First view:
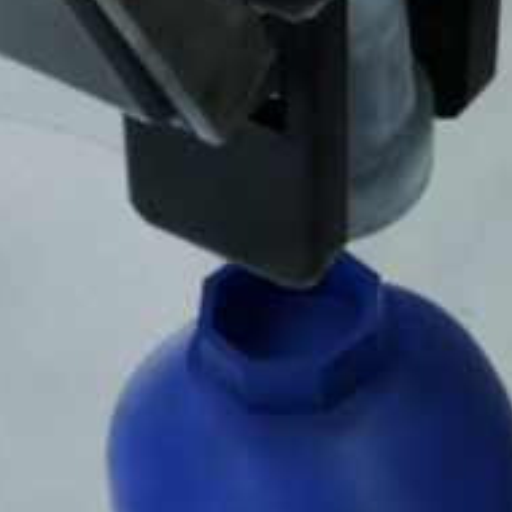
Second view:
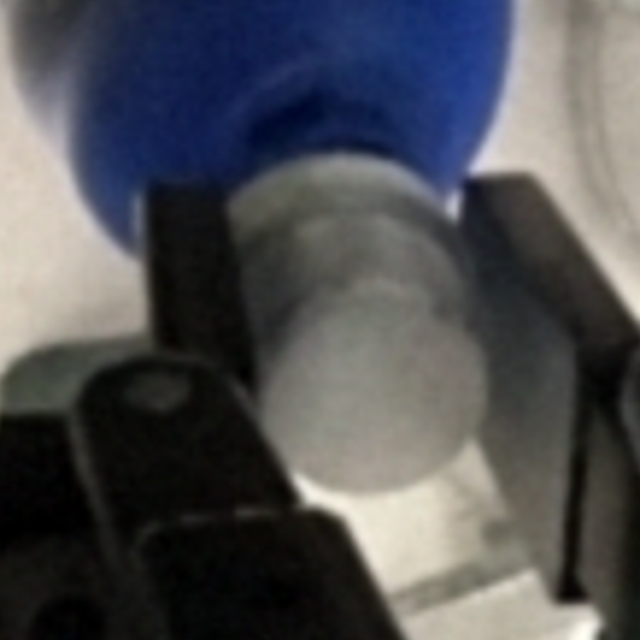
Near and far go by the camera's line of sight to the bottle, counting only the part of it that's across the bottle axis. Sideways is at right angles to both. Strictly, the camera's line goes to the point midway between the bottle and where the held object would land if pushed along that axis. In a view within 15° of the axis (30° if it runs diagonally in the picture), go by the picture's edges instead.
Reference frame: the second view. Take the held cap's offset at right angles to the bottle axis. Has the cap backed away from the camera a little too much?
No
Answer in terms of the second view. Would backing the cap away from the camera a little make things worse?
No
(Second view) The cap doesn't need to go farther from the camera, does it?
Yes, it does.
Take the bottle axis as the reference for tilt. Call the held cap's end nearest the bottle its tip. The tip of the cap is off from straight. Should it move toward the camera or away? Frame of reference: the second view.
toward
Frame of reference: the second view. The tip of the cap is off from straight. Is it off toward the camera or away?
away
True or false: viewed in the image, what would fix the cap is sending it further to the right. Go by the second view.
True
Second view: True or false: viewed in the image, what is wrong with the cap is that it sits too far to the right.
False
